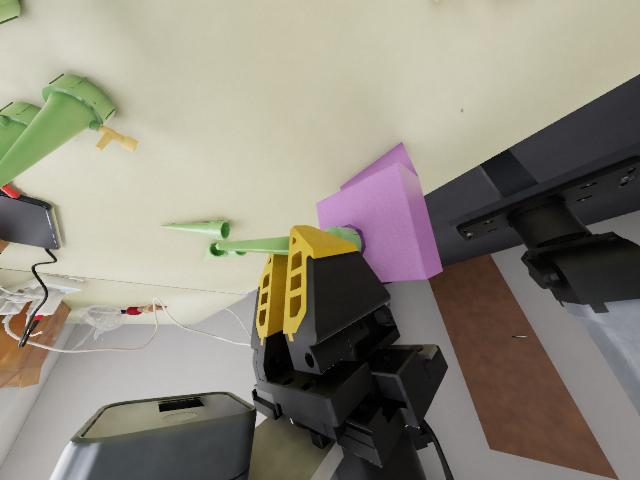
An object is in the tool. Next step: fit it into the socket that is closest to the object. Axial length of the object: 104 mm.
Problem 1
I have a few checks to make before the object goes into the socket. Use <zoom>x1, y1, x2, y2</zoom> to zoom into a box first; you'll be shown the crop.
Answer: <zoom>230, 170, 440, 380</zoom>
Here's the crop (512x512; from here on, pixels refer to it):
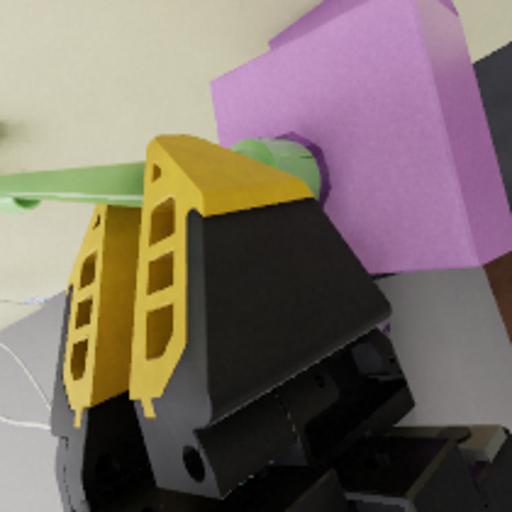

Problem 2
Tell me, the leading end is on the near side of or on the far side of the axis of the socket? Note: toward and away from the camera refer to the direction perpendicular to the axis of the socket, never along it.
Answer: Near side

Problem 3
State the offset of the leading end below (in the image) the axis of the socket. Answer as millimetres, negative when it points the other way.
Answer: 0.4

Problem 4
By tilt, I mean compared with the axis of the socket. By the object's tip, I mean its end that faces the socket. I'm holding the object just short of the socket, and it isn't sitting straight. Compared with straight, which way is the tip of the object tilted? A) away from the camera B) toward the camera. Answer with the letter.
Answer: B

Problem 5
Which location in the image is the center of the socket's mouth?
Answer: (287, 181)

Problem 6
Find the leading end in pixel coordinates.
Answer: (287, 182)

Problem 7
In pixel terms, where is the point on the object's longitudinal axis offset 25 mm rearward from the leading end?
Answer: (236, 182)

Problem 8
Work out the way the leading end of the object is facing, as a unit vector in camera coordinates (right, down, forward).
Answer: [0.77, 0.01, 0.64]

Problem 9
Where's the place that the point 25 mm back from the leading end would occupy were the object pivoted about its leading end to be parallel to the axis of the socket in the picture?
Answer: (242, 183)

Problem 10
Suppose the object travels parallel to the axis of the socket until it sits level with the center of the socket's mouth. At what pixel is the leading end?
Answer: (293, 182)

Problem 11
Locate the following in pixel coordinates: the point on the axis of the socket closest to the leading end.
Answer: (281, 181)
